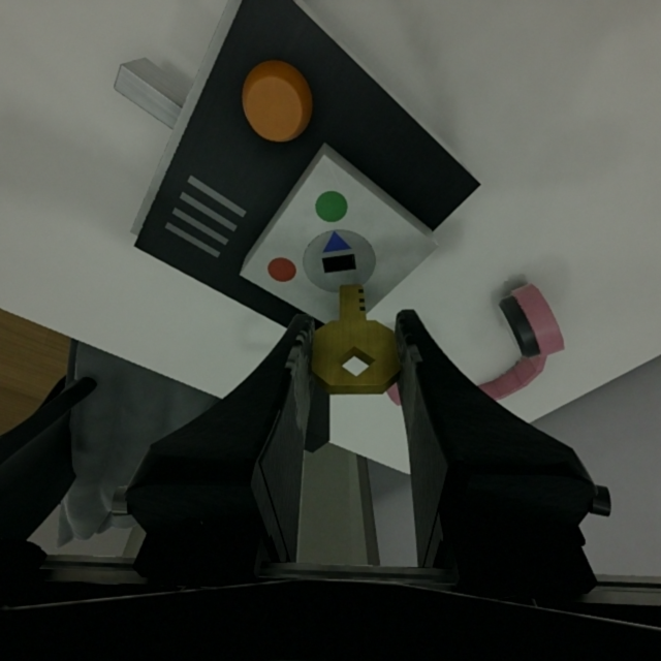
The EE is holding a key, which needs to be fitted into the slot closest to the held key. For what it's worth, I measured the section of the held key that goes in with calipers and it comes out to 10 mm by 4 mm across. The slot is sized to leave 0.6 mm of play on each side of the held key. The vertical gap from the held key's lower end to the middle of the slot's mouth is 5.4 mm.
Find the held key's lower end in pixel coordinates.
(350, 286)

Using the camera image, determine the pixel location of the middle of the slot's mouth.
(339, 263)

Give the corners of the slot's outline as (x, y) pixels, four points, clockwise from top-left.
(323, 259), (353, 255), (354, 268), (325, 271)

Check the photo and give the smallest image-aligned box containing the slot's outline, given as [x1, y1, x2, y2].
[323, 255, 354, 271]

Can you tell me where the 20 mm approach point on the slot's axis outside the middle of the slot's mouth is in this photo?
(340, 292)

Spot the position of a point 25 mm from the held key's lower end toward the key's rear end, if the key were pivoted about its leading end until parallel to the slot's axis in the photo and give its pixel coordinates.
(353, 326)

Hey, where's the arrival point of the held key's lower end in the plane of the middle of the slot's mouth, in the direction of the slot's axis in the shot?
(350, 278)

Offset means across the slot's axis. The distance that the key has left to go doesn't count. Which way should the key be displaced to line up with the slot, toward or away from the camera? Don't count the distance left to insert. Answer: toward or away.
toward

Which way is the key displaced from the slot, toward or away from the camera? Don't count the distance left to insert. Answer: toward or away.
away

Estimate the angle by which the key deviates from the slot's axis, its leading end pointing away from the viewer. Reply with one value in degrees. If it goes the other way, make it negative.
-1

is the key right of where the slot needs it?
yes

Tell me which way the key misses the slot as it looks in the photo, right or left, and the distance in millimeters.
Right, 4.2 millimeters
